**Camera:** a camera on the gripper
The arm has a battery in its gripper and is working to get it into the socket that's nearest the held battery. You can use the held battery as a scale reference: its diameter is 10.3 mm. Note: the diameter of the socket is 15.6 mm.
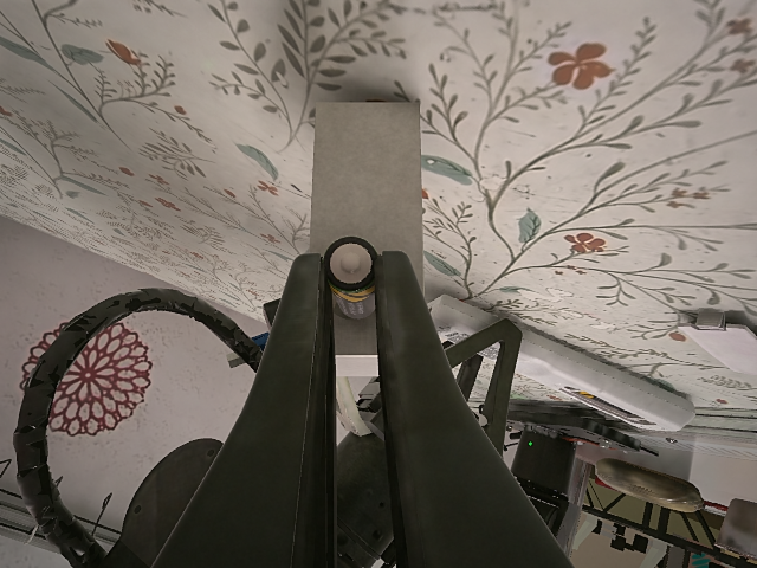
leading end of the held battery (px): [357, 299]
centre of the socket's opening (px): [353, 291]
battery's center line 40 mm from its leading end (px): [351, 267]
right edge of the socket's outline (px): [382, 286]
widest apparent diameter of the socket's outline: 59 px
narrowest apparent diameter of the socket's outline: 56 px
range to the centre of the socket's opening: 13.4 cm
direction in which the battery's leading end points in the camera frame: [-0.01, 0.18, 0.98]

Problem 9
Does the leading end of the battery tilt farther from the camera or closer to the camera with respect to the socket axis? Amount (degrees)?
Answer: farther, 7 degrees

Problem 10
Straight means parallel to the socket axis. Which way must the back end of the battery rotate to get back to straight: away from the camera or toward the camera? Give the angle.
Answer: Away from the camera, 7°

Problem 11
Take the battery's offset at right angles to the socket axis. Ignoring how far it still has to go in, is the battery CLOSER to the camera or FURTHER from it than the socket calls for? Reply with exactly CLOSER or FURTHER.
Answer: CLOSER

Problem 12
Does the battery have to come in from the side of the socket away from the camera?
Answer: No
